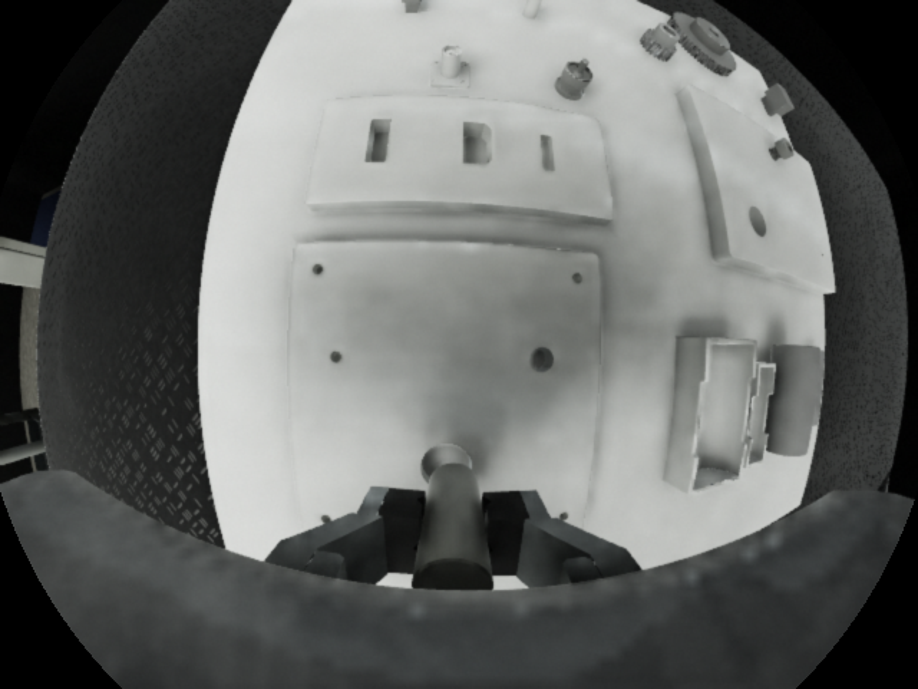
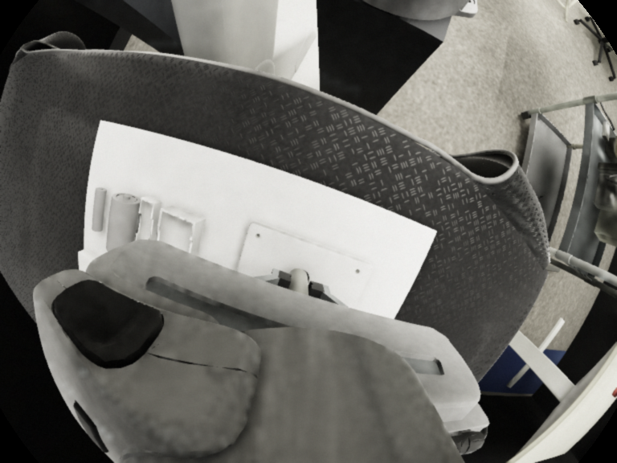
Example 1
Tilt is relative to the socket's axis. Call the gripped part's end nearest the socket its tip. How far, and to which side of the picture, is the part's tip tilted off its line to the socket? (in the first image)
5° to the right
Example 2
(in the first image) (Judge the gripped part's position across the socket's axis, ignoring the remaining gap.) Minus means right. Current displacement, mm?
-2 mm
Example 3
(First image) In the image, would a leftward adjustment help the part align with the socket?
Yes
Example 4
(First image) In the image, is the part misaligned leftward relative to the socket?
No
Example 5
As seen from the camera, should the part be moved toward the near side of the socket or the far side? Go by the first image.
near
